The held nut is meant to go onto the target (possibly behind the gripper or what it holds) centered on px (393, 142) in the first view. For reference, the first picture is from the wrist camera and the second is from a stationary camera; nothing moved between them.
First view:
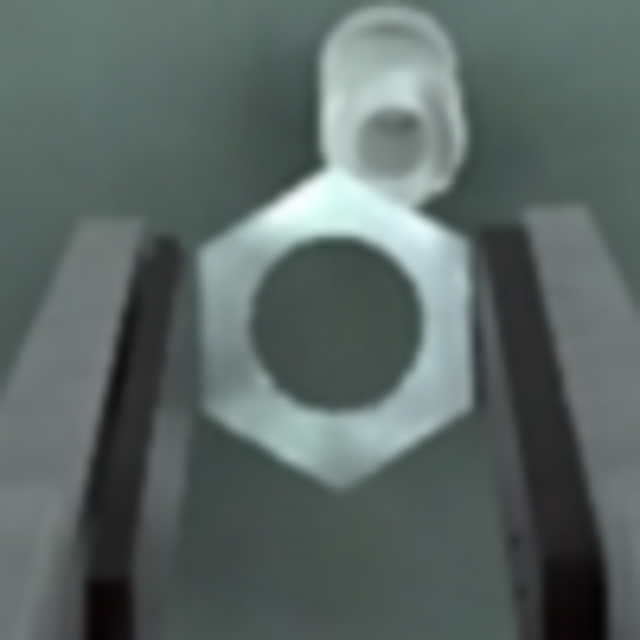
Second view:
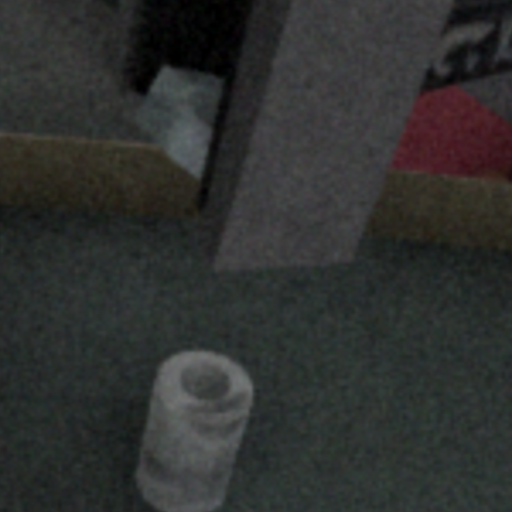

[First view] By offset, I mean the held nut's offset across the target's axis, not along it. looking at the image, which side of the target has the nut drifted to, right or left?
left
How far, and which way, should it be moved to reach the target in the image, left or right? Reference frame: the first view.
4.5 mm right
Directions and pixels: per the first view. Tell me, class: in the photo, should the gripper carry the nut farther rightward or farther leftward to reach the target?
It should carry it farther rightward.
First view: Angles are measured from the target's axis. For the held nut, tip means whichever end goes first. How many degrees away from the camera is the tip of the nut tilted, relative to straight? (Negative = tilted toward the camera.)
19.2°
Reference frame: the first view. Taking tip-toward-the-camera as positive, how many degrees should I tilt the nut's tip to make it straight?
19.2 degrees
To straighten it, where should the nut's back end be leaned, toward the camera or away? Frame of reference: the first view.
It should be leaned away from the camera.
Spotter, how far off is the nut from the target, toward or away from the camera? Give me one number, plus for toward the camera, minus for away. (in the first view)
-1.8 mm
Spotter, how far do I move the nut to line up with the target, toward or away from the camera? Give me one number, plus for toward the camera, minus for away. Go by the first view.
+1.8 mm
